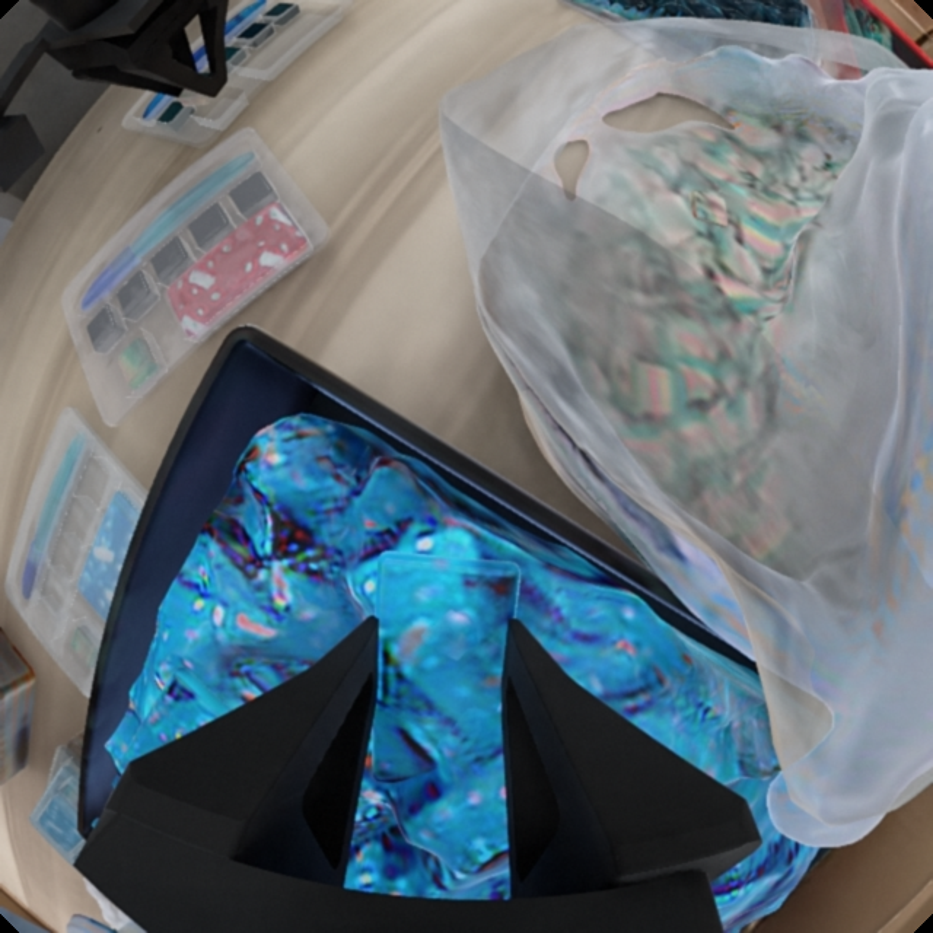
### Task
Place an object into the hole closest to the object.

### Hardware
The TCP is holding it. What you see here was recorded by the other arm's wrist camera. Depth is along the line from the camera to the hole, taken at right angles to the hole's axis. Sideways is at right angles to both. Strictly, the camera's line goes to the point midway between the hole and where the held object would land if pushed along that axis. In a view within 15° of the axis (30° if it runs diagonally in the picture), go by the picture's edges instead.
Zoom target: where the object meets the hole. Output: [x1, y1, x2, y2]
[130, 30, 280, 180]
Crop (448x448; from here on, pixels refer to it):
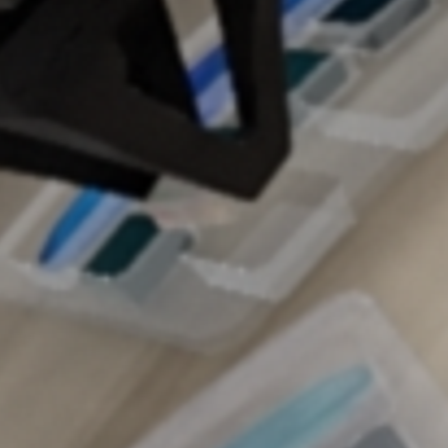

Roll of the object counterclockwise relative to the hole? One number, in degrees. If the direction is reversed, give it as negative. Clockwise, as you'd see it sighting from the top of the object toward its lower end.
+15

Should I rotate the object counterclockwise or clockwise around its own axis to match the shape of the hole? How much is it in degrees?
15° clockwise

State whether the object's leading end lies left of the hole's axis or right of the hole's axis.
left

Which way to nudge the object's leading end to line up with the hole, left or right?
right
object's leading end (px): (219, 195)
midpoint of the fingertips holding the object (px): (230, 180)
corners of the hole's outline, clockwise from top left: (256, 162), (345, 178), (258, 272), (173, 253)
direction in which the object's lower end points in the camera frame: [-0.03, -0.03, 1.00]
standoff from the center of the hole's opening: 0.0107 m
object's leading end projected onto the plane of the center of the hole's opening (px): (241, 227)
